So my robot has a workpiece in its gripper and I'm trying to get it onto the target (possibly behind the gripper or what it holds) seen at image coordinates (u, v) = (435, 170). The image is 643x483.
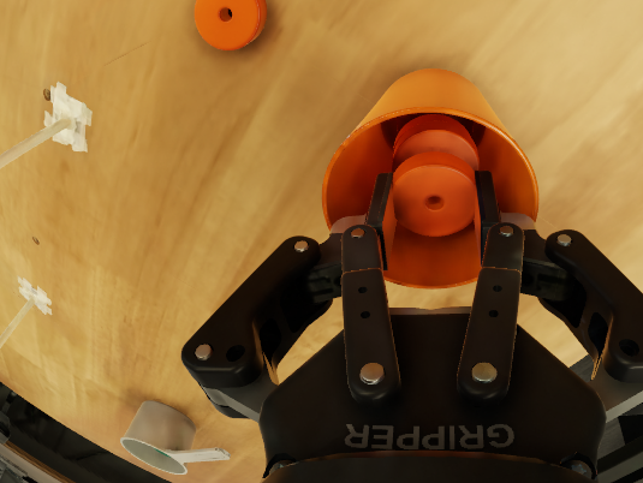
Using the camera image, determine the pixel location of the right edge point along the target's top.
[480, 171]

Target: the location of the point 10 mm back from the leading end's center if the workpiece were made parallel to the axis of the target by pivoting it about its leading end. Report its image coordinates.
[434, 201]

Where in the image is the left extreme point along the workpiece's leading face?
[390, 187]

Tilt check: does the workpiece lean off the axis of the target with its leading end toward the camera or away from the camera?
Toward

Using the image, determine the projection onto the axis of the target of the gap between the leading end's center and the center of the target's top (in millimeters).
3.3

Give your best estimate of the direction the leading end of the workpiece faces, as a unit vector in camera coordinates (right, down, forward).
[0.02, -0.62, 0.78]

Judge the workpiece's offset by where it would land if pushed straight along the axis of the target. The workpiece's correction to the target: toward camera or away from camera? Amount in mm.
Toward camera, 6.7 mm.

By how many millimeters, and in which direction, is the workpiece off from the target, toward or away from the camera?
6.7 mm away from the camera

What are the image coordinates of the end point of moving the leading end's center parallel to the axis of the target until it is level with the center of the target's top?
[434, 184]

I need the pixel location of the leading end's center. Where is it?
[434, 188]

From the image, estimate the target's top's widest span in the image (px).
89

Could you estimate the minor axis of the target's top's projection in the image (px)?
77

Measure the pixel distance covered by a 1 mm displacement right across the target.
2.4

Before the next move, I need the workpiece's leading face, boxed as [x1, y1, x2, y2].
[391, 150, 478, 221]

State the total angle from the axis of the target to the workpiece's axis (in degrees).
5.6
